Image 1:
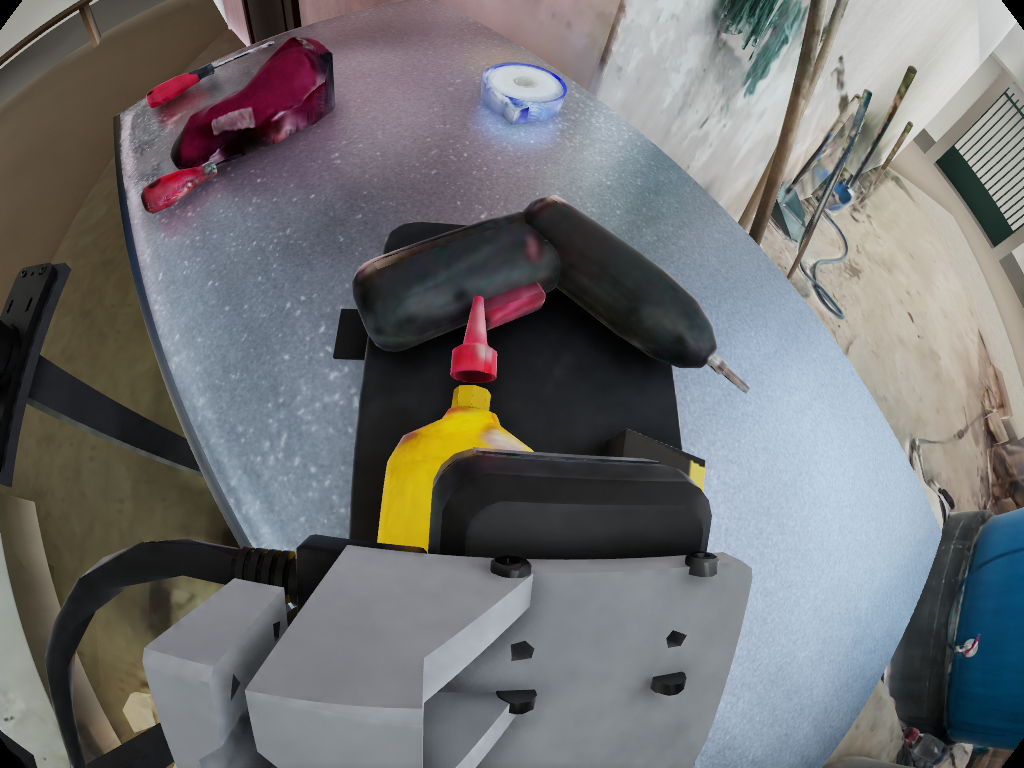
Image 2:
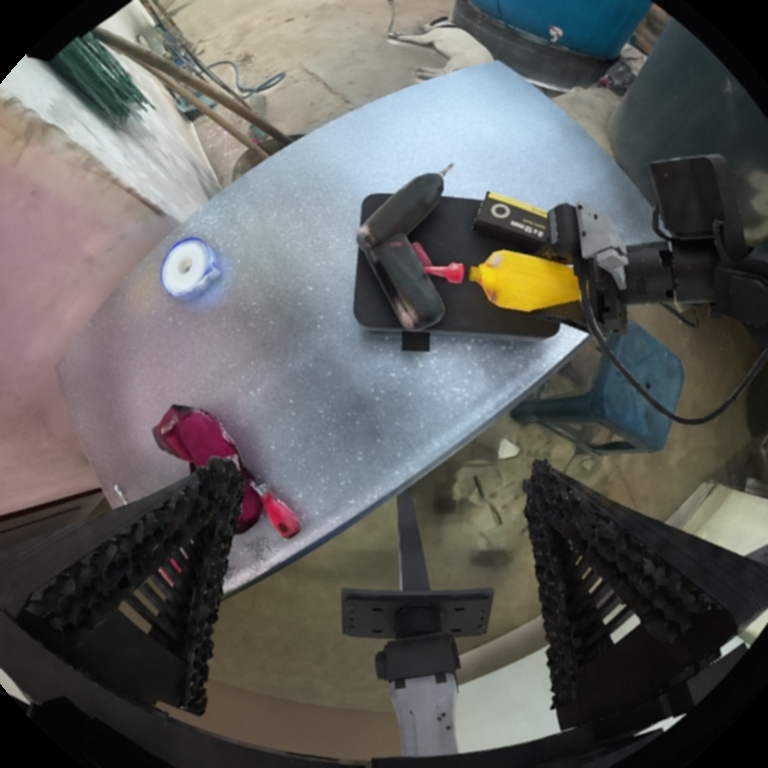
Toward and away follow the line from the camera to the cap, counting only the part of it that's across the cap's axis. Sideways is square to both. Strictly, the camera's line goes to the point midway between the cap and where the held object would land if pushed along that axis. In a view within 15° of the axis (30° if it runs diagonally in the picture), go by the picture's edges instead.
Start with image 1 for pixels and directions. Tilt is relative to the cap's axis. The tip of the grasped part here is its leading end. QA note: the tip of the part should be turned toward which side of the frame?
Left
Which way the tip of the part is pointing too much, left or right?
It points too much to the right.
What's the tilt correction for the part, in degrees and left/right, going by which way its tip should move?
3° left
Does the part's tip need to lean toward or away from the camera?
It needs to lean toward the camera.
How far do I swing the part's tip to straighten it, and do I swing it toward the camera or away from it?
7°, toward the camera
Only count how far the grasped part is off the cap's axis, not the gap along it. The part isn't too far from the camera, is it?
No, it isn't.
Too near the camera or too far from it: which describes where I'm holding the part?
Too near the camera.
